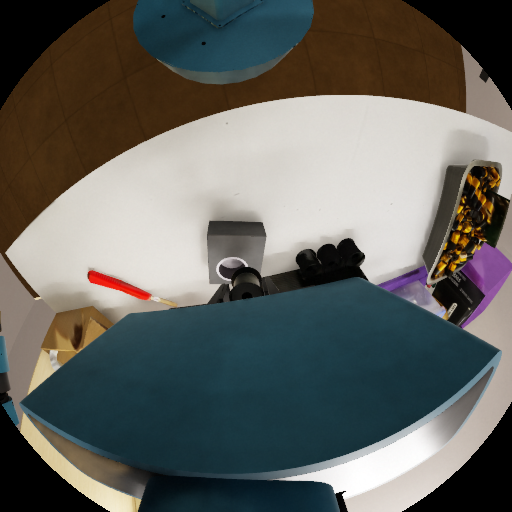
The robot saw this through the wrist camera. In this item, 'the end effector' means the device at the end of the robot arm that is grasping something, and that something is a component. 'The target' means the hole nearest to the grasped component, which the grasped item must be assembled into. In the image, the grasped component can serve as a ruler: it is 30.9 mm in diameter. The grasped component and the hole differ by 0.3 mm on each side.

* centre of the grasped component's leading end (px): (246, 281)
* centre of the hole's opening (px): (232, 269)
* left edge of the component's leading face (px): (231, 281)
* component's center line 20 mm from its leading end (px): (246, 290)
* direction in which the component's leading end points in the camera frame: [-0.05, -0.33, 0.94]
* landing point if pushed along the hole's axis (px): (244, 261)
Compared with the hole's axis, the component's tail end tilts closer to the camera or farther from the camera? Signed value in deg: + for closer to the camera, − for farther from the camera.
+19
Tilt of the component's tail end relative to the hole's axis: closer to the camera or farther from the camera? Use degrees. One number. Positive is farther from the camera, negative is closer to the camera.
-19
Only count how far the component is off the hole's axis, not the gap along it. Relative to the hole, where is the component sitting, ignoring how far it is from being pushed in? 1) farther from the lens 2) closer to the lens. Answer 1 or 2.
2
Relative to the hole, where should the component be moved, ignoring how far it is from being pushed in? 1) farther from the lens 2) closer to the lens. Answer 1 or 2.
1
